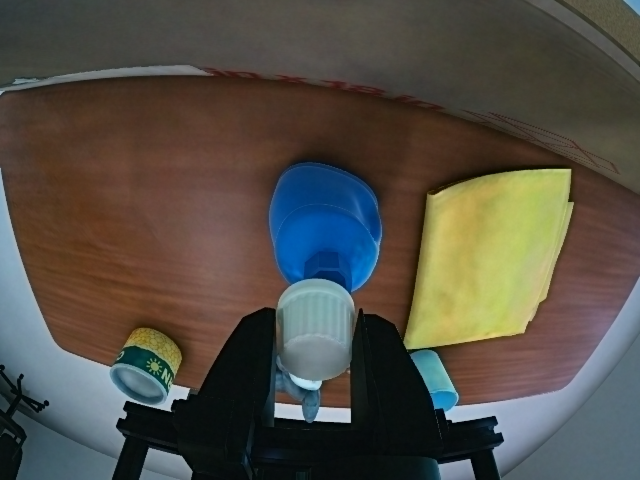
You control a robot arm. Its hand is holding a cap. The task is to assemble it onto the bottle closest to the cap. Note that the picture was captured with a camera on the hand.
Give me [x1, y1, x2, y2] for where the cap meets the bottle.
[220, 180, 410, 370]
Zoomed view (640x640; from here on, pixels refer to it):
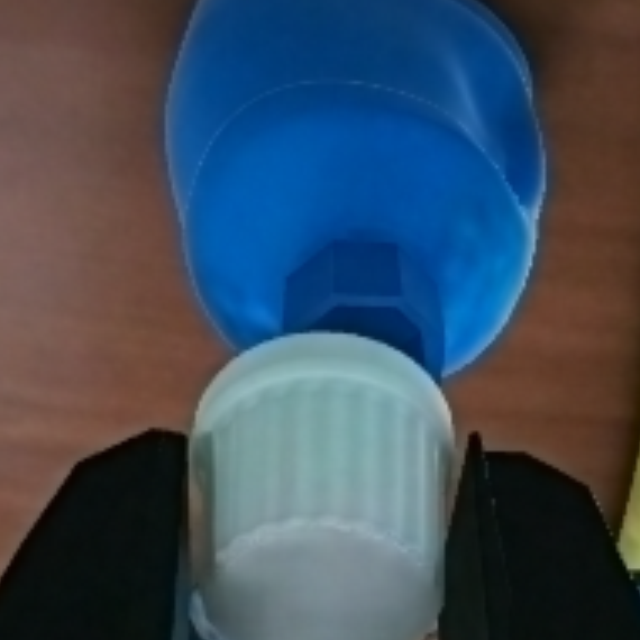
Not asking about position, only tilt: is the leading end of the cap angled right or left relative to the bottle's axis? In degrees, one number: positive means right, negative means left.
0
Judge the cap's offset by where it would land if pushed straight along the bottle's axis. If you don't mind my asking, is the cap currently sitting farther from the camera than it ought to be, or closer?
closer
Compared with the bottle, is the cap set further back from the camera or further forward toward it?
Further forward
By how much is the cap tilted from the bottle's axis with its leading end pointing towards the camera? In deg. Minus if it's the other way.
0
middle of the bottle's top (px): [362, 364]
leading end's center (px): [323, 432]
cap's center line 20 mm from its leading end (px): [321, 577]
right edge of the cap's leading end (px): [451, 430]
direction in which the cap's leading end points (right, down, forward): [0.00, -0.45, 0.89]
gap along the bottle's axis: 18.3 mm
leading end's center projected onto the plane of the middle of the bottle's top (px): [324, 332]
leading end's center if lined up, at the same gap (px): [366, 466]
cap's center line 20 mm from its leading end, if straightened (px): [321, 577]
